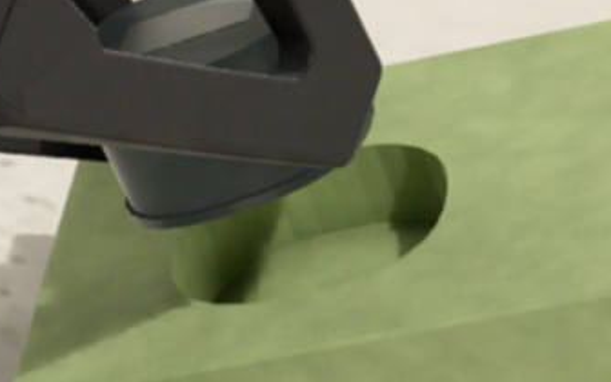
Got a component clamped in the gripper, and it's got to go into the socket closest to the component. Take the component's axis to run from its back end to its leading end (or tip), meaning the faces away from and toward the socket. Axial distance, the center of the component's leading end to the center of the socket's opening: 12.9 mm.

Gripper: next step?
Tilt the component's back end 4 degrees right and 7 degrees towards the camera, pivoting on its leading end. Move the component 0.0038 m right and 0.0022 m away from the camera. Then push it straight in.
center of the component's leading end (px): (252, 159)
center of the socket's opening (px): (309, 223)
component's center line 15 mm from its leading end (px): (204, 59)
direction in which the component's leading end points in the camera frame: [0.39, 0.82, 0.43]
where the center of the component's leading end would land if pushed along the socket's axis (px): (284, 242)
